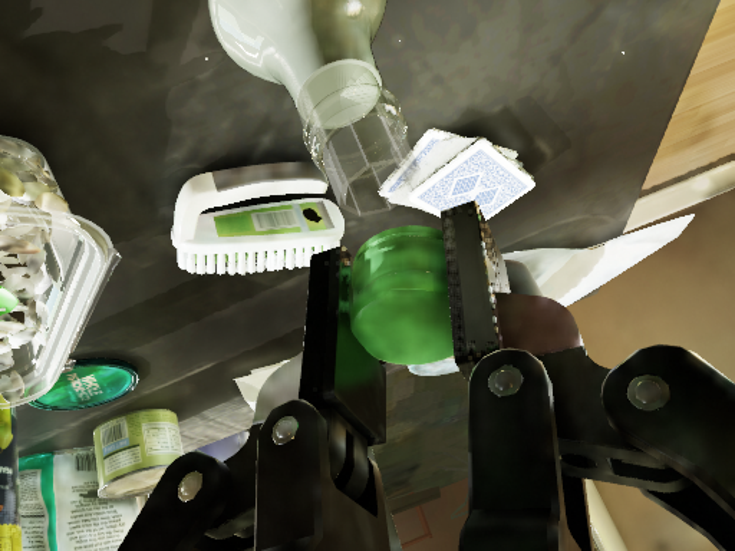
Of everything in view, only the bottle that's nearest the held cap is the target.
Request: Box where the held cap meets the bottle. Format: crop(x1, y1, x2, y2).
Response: crop(270, 90, 520, 340)
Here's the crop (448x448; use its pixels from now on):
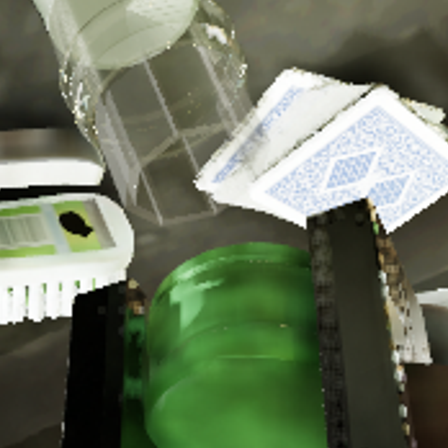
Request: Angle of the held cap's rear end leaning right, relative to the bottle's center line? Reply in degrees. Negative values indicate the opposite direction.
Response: -15
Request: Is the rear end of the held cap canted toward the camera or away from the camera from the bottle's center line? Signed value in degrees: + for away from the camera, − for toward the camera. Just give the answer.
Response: -17
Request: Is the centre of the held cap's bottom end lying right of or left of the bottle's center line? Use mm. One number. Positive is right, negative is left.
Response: -0.6
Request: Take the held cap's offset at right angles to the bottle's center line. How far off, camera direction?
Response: 2.2 mm too far from the camera.
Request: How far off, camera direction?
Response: 2.2 mm too far from the camera.
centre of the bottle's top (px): (197, 175)
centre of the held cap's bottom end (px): (253, 316)
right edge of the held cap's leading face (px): (355, 293)
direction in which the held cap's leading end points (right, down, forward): [0.01, -0.75, 0.67]
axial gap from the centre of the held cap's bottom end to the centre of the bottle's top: 20.5 mm
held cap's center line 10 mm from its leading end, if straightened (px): (283, 387)
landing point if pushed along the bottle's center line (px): (197, 186)
